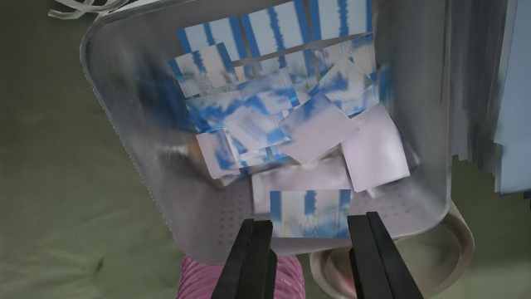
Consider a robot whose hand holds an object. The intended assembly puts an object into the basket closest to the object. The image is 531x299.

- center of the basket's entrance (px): (288, 146)
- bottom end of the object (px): (309, 211)
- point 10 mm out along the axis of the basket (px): (289, 161)
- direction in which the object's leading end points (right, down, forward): [0.02, -0.43, 0.90]
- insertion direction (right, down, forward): [0.00, -0.57, 0.82]

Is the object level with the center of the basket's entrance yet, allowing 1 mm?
no
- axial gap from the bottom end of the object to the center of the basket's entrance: 21 mm
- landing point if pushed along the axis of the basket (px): (305, 178)

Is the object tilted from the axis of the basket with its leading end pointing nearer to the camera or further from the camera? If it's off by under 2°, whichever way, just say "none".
further

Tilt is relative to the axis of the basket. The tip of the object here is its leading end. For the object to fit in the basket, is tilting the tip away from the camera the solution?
No

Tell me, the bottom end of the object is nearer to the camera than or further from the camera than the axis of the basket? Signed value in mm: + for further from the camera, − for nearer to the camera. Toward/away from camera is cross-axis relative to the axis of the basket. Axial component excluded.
18

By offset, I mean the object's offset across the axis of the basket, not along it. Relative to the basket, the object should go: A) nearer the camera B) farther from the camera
A
